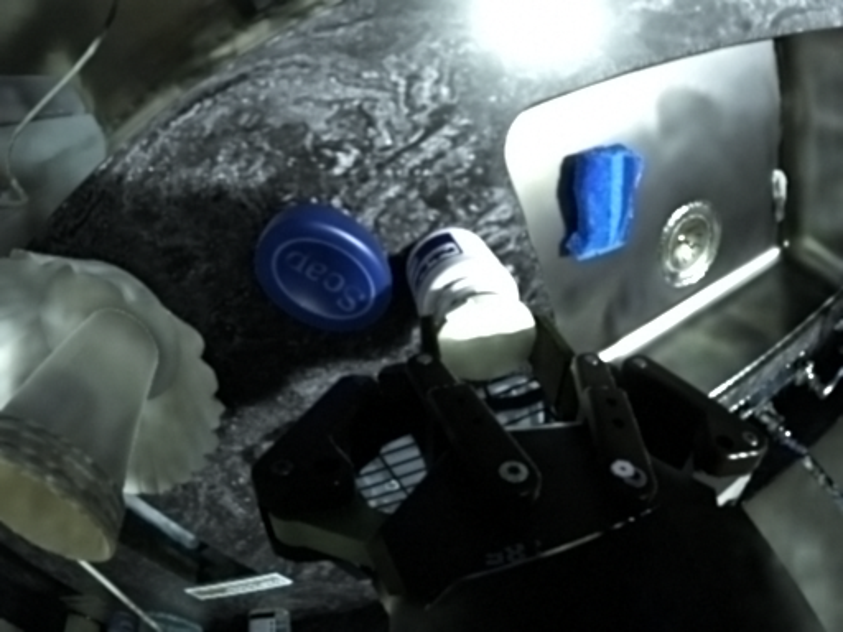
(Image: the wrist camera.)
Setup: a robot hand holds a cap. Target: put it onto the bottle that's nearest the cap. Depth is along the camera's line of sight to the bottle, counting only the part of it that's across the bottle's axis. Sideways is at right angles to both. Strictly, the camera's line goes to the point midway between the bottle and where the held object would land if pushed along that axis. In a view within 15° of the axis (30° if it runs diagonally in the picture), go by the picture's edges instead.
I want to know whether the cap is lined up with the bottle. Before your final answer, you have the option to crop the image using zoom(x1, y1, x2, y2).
zoom(390, 240, 560, 410)
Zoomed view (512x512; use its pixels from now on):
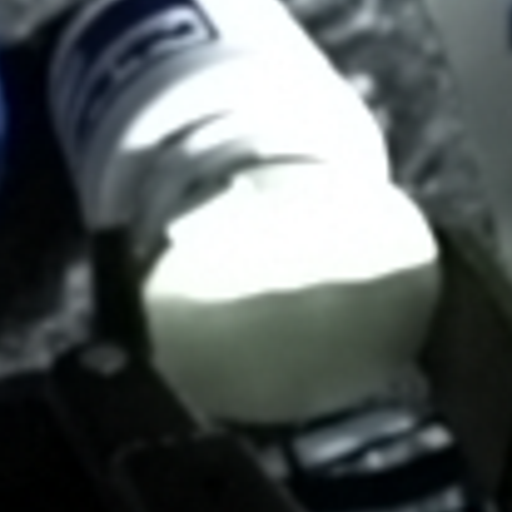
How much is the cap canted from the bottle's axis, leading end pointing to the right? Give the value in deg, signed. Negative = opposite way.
11
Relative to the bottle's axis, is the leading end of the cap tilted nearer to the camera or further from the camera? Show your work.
Leading end at [282, 283]
10 mm back along its center line: [293, 332]
If it were straight, that would be at [304, 324]
The difference has a component of 2.7 px further from the camera
At about 5.49 px/mm, that's 2.7 / 5.49 = 0.5 mm
Its rear end leans asin(0.5 / 10) = 3° that way, so its leading end points nearer to the camera
So: nearer
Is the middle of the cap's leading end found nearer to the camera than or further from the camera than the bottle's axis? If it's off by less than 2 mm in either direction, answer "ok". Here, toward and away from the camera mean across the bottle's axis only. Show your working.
Leading end at [282, 283], bottle at [270, 254]
Gap along the axis ≈ 7.9 mm
Pushed straight on, it lands at [266, 254]
Its miss has a component of 2.3 px nearer to the camera
Scale that way ≈ 5.36 px/mm
Offset = 2.3 / 5.36 = 0.4 mm
So: ok
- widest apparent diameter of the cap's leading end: 301 px
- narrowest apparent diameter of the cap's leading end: 221 px
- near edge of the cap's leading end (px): [222, 177]
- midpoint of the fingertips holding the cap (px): [280, 287]
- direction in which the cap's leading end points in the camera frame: [-0.03, -0.64, 0.77]
